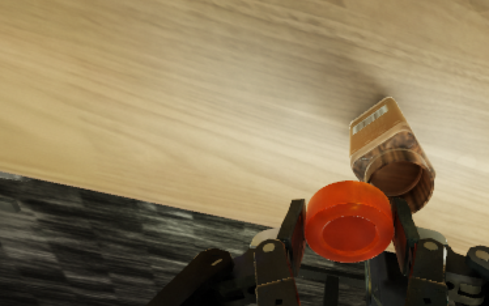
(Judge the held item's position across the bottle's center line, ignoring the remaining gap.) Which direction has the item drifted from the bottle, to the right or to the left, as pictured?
It has drifted to the left.
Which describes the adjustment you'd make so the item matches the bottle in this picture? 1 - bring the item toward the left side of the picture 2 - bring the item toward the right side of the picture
2
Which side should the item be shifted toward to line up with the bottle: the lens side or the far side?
the lens side
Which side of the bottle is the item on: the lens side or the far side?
the far side
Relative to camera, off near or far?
Far
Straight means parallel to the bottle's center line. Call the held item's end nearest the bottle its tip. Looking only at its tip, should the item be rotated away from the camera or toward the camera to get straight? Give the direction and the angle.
Away from the camera, 8°
